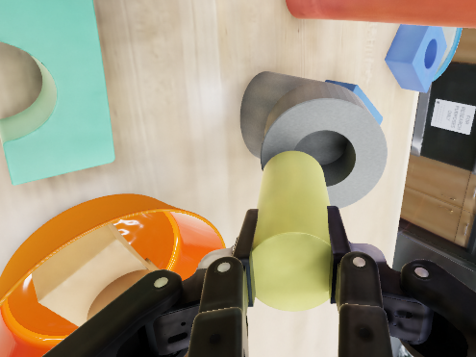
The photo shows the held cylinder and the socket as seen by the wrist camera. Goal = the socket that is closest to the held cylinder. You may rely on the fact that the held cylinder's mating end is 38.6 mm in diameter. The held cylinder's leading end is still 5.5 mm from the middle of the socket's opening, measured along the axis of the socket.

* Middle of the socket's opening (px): (324, 159)
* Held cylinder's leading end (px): (293, 179)
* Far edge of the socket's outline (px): (326, 186)
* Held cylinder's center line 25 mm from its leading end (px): (293, 201)
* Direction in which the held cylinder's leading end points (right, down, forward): [-0.01, -0.34, 0.94]
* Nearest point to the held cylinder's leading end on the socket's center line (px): (324, 164)
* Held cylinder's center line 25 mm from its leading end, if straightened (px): (293, 203)
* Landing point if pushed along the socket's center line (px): (293, 174)
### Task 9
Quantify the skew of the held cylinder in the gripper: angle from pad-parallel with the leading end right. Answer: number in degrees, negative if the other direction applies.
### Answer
0
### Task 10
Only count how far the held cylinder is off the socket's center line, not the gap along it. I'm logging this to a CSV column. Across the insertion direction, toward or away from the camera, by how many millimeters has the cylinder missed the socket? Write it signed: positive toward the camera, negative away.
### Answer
-8.3
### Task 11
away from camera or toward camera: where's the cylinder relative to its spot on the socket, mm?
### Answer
away from camera, 8.3 mm
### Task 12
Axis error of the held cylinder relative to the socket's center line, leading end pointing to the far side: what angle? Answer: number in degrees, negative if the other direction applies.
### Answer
3
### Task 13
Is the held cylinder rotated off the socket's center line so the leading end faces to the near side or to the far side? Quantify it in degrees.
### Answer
3 deg to the far side
